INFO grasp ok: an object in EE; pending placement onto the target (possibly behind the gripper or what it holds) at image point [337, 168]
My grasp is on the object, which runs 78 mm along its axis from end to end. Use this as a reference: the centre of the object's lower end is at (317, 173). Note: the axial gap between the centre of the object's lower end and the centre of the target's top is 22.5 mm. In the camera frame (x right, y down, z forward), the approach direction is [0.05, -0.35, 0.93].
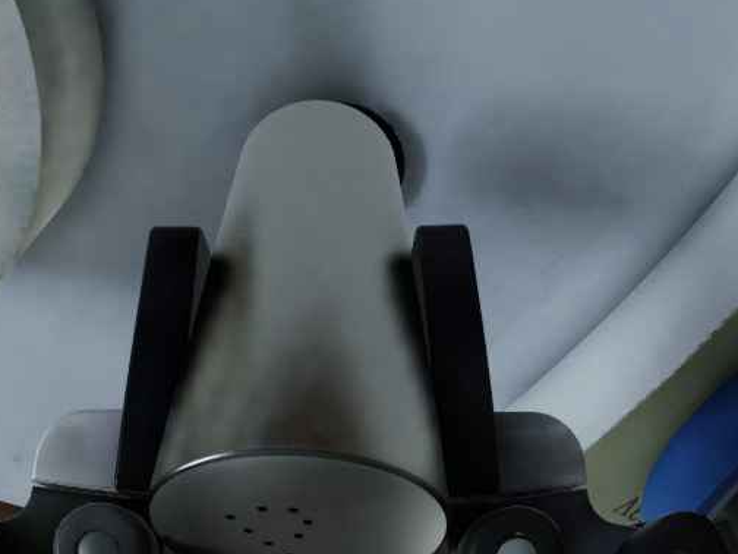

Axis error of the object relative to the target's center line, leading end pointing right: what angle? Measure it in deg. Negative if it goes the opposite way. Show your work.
Leading end at (317, 173)
50 mm back along its center line: (308, 353)
If it were straight, that would be at (312, 320)
The difference has a component of 5.0 px left
At about 7.64 px/mm, that's 5.0 / 7.64 = 0.7 mm
Its back end leans asin(0.7 / 50) = 1° that way, so its leading end points right
So: +1
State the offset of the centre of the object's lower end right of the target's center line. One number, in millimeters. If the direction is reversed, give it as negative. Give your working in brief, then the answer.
Leading end at (317, 173), target at (337, 168)
Gap along the axis ≈ 22.5 mm
Pushed straight on, it lands at (318, 136)
Its miss has a component of 17.8 px left
Scale that way ≈ 4.22 px/mm
Offset = 17.8 / 4.22 = 4.2 mm
So: -4.2
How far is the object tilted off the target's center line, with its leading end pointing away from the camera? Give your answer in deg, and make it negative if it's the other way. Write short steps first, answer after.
If it were straight, the object would be seen about 22° from end-on
It's seen about 29° from end-on
Its back end leans 29 - 22 = 7° away from the camera, so its leading end points towards the camera
So: -7
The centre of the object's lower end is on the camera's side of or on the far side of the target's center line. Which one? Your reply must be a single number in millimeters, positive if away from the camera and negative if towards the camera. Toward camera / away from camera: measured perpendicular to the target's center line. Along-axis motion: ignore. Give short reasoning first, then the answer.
Leading end at (317, 173), target at (337, 168)
Gap along the axis ≈ 22.5 mm
Pushed straight on, it lands at (318, 136)
Its miss has a component of 31.6 px towards the camera
Scale that way ≈ 3.96 px/mm
Offset = 31.6 / 3.96 = 8.0 mm
So: -8.0
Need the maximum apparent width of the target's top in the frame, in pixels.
137
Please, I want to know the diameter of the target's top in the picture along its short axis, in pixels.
126
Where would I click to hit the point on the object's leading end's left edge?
(239, 173)
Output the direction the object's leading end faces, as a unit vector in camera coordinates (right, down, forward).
[0.06, -0.46, 0.89]
